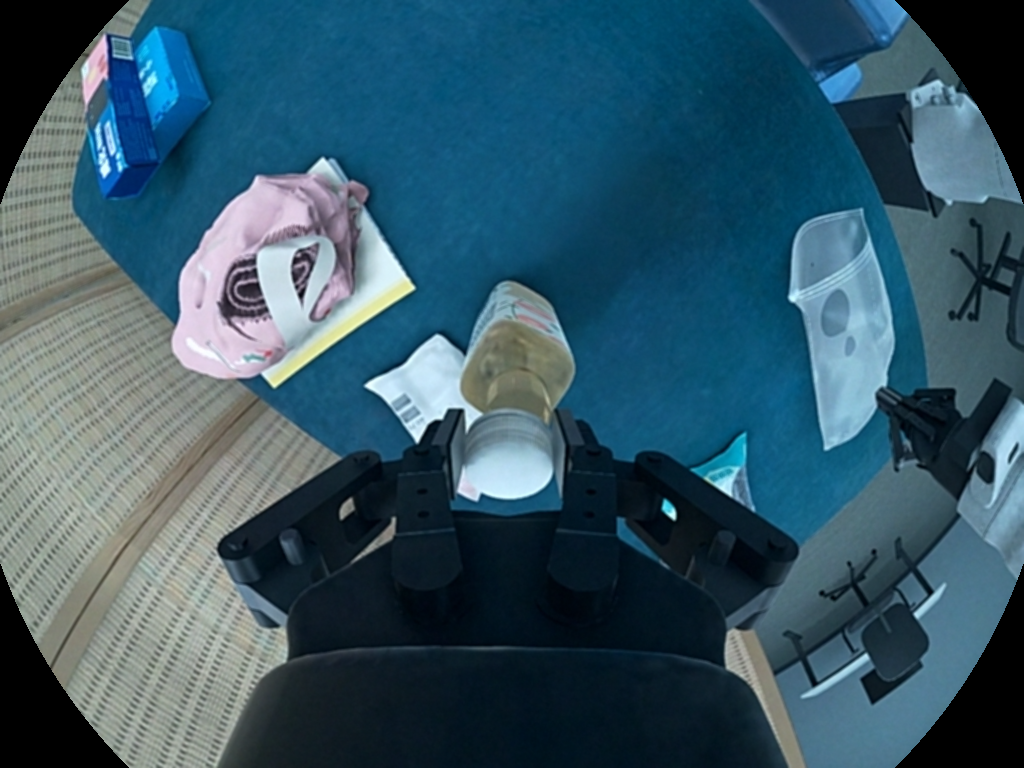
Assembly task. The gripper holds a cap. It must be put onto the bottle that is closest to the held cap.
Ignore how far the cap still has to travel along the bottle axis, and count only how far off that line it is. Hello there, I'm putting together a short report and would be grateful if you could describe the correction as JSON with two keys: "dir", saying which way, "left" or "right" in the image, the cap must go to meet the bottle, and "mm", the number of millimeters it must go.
{"dir": "right", "mm": 5}
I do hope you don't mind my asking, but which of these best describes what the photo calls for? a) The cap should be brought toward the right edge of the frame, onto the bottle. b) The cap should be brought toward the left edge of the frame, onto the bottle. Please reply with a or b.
a
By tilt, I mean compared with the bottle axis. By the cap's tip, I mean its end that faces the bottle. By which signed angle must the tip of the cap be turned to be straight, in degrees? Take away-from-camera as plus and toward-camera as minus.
+10°
